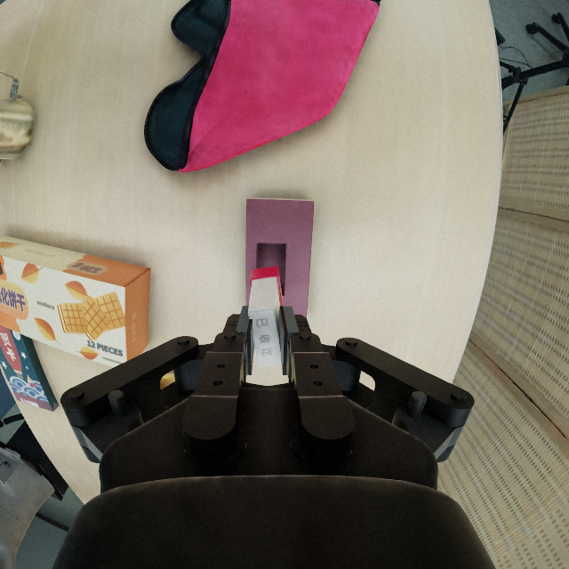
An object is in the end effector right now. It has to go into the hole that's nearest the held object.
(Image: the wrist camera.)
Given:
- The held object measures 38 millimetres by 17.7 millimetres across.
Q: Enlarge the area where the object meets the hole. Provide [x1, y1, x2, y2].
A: [190, 230, 340, 380]
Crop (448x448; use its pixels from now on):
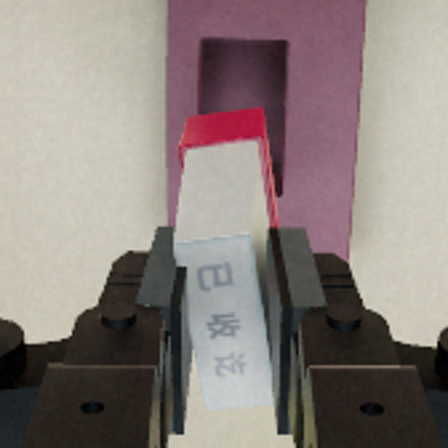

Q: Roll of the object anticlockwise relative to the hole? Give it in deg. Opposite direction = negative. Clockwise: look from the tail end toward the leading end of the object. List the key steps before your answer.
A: Across its leading end, its midline runs from [198, 194] to [274, 184]
Matched to the hole, that would run from [198, 188] to [274, 190]
So it's rolled about 9° anticlockwise
=> +9

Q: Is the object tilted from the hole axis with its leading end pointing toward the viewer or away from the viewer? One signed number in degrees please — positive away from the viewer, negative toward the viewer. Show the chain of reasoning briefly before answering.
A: If it were straight, the object would be seen about 21° from end-on
It's seen about 21° from end-on
Its tail end leans 21 - 21 = 0°
=> 0

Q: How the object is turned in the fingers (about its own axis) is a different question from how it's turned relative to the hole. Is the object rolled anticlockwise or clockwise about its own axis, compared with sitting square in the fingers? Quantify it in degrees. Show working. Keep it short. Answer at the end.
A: Across its leading end, its midline runs from [198, 194] to [274, 184]
Square in the fingers, that would run from [198, 188] to [274, 190]
So it's rolled about 9° anticlockwise
=> anticlockwise, 9 degrees

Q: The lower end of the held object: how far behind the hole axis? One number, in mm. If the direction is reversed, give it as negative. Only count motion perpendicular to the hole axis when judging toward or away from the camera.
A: +7.2

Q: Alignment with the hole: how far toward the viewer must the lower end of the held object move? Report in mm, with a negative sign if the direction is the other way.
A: +7.2

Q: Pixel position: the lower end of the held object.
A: [236, 189]

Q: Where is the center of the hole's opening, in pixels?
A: [242, 119]

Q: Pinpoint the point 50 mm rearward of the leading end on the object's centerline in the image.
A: [229, 287]

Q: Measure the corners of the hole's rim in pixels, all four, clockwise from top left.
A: [198, 37], [289, 40], [282, 197], [197, 195]

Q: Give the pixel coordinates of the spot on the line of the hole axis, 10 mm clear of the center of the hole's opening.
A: [241, 130]

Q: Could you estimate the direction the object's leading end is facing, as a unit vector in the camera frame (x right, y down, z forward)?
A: [-0.03, -0.32, 0.95]

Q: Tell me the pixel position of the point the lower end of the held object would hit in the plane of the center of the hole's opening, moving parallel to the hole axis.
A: [238, 145]
